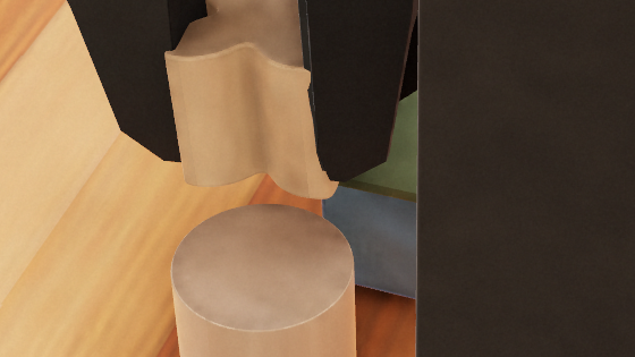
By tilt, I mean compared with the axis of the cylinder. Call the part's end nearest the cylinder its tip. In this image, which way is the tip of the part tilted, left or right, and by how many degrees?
Right, 3 degrees
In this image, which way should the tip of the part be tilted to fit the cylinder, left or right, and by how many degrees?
Left, 3 degrees
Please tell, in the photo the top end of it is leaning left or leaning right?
left
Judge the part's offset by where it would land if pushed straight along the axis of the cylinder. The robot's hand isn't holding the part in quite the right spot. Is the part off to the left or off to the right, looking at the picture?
It's off to the right.
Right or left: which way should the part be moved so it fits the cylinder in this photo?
left
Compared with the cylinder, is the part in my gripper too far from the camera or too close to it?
It's too far from the camera.
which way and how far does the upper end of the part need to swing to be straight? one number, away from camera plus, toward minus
-3°
